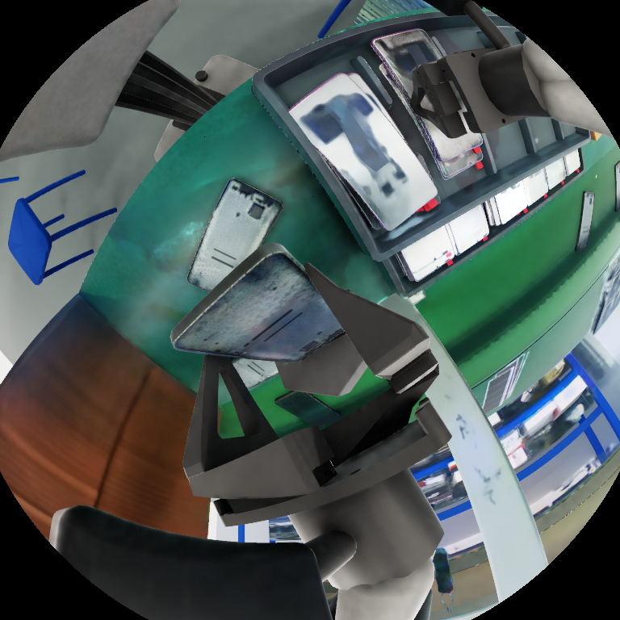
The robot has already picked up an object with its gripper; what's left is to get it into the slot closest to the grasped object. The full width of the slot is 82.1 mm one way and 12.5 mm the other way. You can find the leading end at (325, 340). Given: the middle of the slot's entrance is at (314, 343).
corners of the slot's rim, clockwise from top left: (283, 354), (344, 321), (349, 331), (286, 364)
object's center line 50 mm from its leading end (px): (306, 333)
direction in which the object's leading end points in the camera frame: [0.37, 0.23, 0.90]
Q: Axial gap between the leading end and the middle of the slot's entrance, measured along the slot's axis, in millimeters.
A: Can't tell exactly at this size: probably 0 to 20 mm. A closer look would settle it.
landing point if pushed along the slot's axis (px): (329, 341)
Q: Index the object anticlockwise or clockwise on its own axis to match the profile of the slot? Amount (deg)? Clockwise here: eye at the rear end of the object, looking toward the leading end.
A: clockwise, 8.3 degrees
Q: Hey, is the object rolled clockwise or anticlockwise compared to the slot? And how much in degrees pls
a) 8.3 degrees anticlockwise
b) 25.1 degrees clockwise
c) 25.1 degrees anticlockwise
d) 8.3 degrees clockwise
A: a
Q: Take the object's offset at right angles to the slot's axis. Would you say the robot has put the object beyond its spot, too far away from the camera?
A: No
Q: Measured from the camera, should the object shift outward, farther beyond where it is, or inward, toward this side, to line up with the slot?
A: Outward
